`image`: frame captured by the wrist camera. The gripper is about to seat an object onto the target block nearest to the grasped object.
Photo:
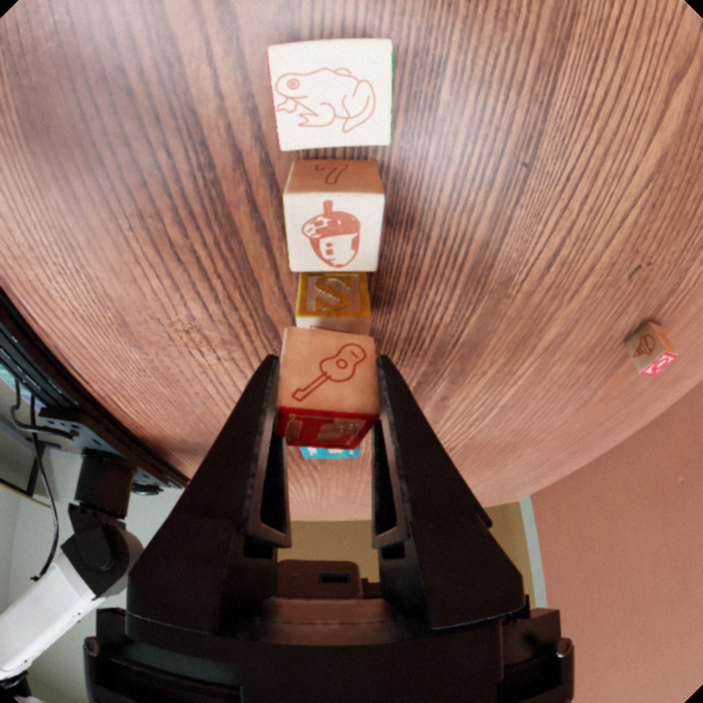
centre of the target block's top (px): (333, 341)
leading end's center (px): (322, 355)
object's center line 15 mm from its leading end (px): (322, 392)
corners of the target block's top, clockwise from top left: (294, 317), (371, 317), (366, 361), (301, 362)
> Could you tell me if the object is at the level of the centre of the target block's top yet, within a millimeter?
no
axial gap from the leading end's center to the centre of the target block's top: 17 mm
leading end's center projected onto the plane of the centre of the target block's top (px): (323, 320)
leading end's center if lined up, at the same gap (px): (333, 375)
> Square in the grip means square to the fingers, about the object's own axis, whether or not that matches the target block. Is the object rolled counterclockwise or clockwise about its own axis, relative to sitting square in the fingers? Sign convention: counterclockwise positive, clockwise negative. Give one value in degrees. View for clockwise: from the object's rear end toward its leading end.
-12
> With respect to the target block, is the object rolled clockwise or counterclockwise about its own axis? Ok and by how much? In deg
12° clockwise
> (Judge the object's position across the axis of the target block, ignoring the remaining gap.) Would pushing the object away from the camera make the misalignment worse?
No
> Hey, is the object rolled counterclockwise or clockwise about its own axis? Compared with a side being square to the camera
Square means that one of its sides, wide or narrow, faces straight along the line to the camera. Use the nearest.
clockwise
